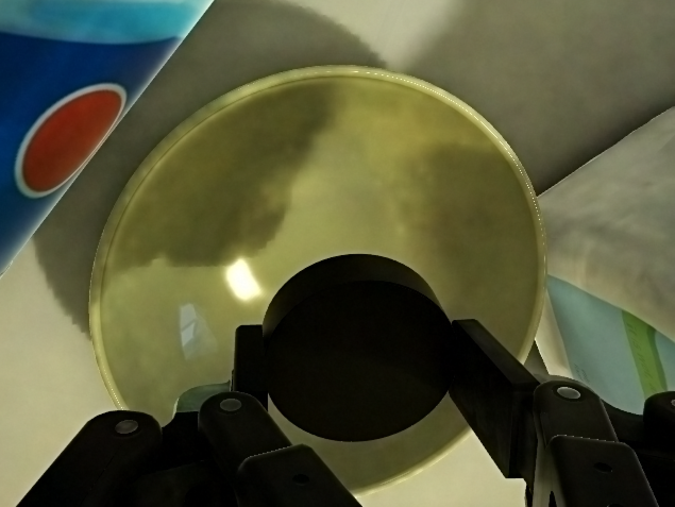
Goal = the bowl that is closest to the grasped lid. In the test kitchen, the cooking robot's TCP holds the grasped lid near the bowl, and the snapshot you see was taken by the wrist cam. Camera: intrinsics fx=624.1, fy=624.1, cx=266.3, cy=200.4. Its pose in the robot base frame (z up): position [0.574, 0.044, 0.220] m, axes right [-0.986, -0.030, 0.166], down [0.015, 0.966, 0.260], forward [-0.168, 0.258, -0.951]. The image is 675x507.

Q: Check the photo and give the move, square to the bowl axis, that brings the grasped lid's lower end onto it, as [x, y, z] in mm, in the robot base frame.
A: [0.2, 1.0, 0.0]

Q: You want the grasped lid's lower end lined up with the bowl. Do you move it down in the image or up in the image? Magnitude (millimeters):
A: Down, 1 mm

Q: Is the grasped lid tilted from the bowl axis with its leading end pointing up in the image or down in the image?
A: Up

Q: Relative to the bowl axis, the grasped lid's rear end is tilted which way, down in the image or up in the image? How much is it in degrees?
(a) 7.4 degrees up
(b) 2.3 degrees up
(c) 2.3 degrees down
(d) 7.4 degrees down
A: d

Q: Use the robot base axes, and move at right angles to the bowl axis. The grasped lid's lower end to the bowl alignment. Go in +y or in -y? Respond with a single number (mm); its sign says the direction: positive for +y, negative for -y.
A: 1

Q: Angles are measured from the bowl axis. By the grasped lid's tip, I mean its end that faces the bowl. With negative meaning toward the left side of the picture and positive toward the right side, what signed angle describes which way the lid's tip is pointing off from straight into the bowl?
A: +7.1°

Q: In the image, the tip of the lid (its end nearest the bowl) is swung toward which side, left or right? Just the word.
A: right
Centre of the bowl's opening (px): (331, 306)
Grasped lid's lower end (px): (351, 333)
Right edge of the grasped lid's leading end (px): (441, 333)
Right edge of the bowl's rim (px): (539, 291)
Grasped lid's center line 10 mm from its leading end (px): (358, 356)
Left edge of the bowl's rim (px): (96, 323)
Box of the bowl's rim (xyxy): [100, 75, 539, 497]
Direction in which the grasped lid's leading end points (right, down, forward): [-0.04, -0.39, 0.92]
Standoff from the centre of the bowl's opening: 20 mm
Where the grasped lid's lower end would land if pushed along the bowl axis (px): (332, 303)
